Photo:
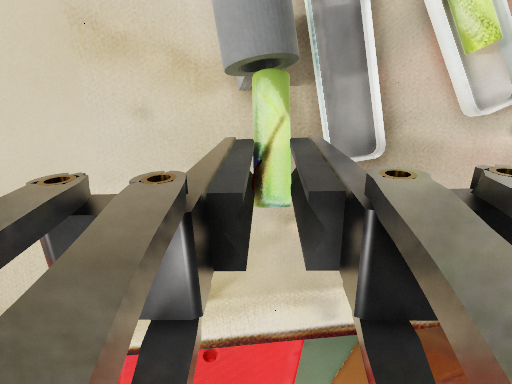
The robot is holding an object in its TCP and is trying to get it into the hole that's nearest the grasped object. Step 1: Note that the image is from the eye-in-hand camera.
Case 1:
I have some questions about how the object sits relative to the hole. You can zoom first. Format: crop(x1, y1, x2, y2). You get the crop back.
crop(180, 40, 360, 220)
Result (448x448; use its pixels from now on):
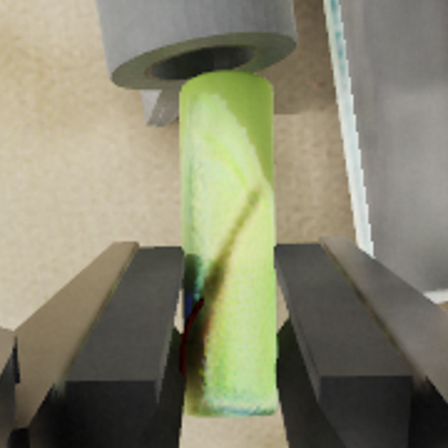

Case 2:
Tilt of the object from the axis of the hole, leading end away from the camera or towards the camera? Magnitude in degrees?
11° away

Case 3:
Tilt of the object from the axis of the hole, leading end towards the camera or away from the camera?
Away

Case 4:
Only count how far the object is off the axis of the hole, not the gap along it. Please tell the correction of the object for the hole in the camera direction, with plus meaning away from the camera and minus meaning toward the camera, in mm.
-5 mm

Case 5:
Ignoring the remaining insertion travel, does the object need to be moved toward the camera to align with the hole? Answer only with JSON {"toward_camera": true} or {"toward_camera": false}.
{"toward_camera": true}

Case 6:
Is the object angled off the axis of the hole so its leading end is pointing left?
No

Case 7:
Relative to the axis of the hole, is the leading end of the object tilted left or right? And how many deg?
8° right

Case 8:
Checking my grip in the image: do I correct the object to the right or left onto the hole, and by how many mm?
Left, 3 mm

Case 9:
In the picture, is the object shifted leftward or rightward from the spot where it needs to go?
It's shifted rightward.
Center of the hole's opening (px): (202, 64)
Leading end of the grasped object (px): (226, 88)
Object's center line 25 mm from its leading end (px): (228, 245)
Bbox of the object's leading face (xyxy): [179, 67, 272, 106]
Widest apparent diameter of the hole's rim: 105 px
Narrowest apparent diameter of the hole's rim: 26 px
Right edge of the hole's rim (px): (255, 54)
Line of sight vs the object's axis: 68°
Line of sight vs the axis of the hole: 76°
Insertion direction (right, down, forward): [-0.16, -0.97, -0.15]
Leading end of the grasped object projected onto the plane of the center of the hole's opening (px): (223, 68)
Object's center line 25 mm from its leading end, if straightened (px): (249, 246)
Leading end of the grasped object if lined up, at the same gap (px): (205, 85)
